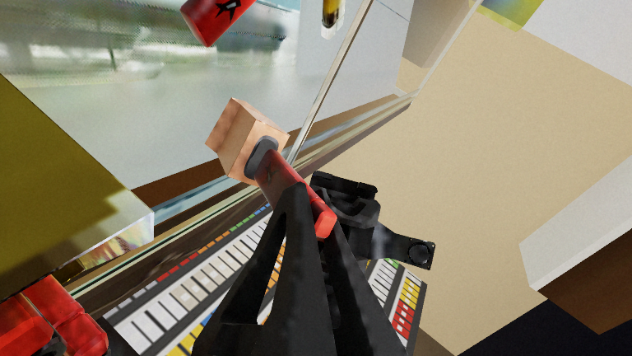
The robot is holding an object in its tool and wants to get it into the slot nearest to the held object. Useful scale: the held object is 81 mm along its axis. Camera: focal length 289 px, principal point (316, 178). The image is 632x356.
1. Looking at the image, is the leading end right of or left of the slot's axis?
right

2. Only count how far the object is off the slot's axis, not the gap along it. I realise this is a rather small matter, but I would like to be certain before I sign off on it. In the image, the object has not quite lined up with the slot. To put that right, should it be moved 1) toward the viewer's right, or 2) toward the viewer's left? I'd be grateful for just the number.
2

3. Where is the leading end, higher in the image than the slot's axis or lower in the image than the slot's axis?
lower

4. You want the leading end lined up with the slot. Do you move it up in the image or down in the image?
up

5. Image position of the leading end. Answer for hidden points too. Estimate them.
(265, 164)

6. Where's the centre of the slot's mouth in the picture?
(261, 158)

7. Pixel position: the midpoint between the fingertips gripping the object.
(304, 189)

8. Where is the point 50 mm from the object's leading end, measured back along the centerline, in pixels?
(293, 202)

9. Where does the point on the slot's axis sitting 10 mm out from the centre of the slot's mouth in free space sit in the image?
(265, 164)

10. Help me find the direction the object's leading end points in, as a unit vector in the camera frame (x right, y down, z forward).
[-0.42, -0.42, 0.81]

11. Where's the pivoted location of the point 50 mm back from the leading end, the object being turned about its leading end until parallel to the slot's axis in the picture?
(294, 202)

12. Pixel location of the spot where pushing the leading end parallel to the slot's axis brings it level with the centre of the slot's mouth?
(265, 163)
